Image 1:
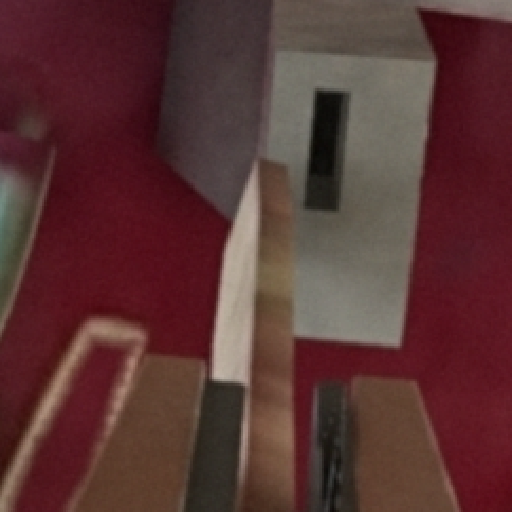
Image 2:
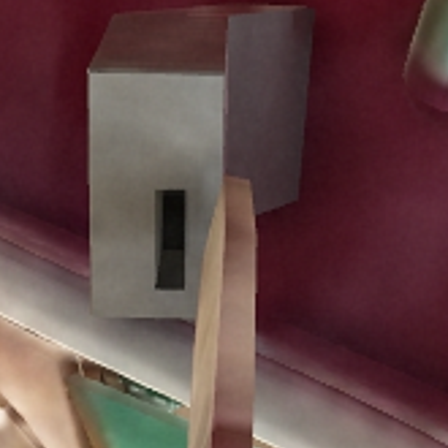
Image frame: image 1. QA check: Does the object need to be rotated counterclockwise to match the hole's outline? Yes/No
Yes
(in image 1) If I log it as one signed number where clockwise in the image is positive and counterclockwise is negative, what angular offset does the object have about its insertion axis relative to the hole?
12.6°
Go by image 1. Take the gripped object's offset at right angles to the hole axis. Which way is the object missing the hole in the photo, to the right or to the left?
It's missing it to the left.
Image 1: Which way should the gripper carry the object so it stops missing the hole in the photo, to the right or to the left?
It should carry it to the right.
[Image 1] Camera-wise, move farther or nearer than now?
Nearer
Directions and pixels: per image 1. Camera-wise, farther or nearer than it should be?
Farther
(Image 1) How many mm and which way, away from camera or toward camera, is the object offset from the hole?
4.8 mm away from the camera.
